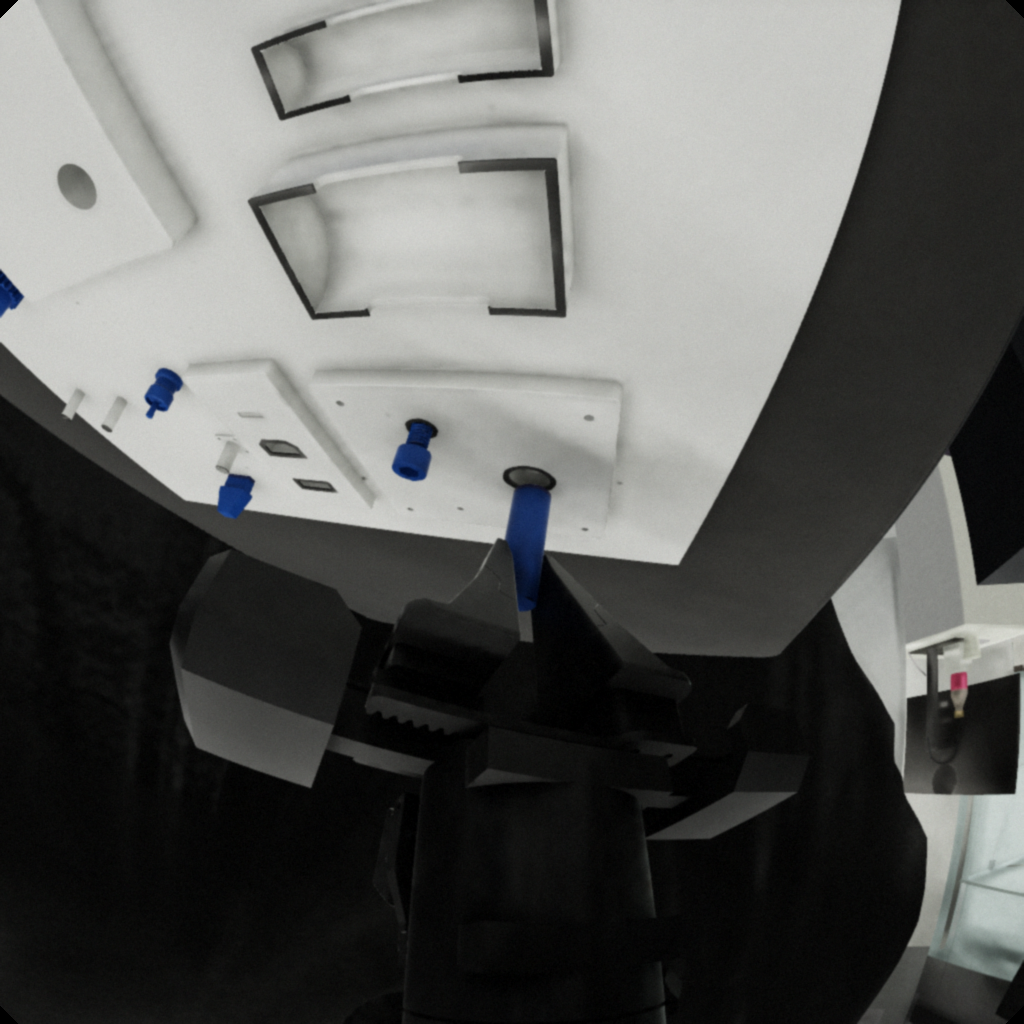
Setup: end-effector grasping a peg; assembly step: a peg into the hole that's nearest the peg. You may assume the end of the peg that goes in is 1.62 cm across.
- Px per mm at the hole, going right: 2.5
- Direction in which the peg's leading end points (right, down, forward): [0.16, -0.82, 0.55]
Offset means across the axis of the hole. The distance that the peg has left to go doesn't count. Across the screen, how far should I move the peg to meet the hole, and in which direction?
2.4 mm to the left
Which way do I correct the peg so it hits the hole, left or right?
left
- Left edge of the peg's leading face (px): (513, 491)
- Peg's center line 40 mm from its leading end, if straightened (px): (516, 585)
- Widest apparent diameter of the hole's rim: 42 px
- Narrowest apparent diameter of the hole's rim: 20 px
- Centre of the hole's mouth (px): (529, 479)
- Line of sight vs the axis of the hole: 62°
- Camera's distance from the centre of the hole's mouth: 20.0 cm
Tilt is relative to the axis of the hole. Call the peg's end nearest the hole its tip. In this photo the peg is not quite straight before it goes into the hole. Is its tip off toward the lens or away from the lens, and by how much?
Away from the lens, 9°
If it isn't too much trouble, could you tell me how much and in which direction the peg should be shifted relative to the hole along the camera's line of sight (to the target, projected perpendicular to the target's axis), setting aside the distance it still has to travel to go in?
8.3 mm toward the camera
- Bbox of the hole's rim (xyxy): [508, 469, 550, 489]
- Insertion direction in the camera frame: [0.17, -0.90, 0.40]
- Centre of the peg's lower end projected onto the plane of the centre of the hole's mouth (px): (533, 489)
